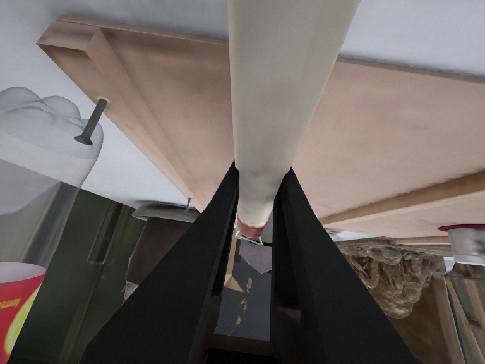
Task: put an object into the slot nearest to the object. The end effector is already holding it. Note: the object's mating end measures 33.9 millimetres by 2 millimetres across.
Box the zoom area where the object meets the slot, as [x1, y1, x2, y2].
[200, 200, 310, 310]
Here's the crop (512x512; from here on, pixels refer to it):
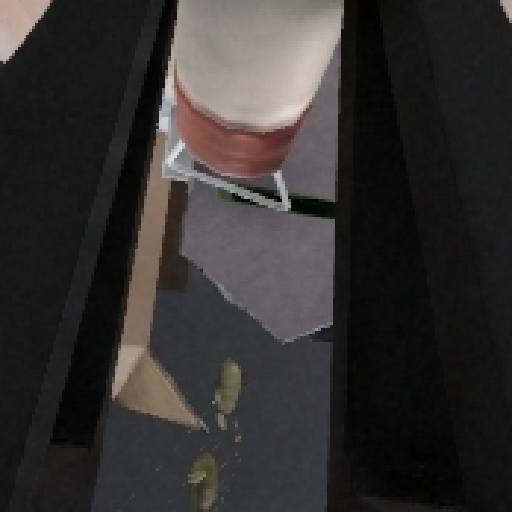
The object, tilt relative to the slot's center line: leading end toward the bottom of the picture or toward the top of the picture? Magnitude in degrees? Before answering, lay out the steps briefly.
Leading end at [226, 187]
50 mm back along its center line: [235, 136]
If it were straight, that would be at [243, 180]
The difference has a component of 43.4 px toward the top of the picture
At about 5.05 px/mm, that's 43.4 / 5.05 = 8.6 mm
Its tail end leans asin(8.6 / 50) = 10° that way, so its leading end points toward the bottom of the picture
Final answer: 10 degrees down
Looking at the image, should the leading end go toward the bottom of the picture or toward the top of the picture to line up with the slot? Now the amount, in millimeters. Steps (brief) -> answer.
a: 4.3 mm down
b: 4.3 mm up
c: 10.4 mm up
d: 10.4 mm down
Leading end at [226, 187], slot at [300, 204]
Gap along the axis ≈ 2.2 mm
Pushed straight in, it lands at [225, 187]
Its miss has a component of 17.1 px toward the top of the picture
Scale that way ≈ 4.01 px/mm
Offset = 17.1 / 4.01 = 4.3 mm
Final answer: a
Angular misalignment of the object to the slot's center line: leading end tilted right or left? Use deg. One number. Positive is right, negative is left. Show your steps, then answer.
Leading end at [226, 187]
50 mm back along its center line: [235, 136]
If it were straight, that would be at [243, 180]
The difference has a component of 7.3 px left
At about 4.87 px/mm, that's 7.3 / 4.87 = 1.5 mm
Its tail end leans asin(1.5 / 50) = 2° that way, so its leading end points right
Final answer: 2
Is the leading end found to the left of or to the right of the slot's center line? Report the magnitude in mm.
19.7 mm left
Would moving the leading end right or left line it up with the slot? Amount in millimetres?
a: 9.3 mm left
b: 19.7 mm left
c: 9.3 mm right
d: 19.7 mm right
d
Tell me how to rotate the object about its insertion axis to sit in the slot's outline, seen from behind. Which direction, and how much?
Counterclockwise, 11 degrees
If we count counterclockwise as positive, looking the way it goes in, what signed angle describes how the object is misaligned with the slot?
-11°
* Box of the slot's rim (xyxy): [231, 184, 369, 224]
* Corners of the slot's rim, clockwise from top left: [234, 184], [369, 208], [368, 224], [231, 200]
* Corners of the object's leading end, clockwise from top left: [174, 163], [281, 204], [278, 211], [172, 169]
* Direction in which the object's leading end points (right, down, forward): [-0.01, 0.49, 0.87]
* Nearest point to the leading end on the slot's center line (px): [302, 204]
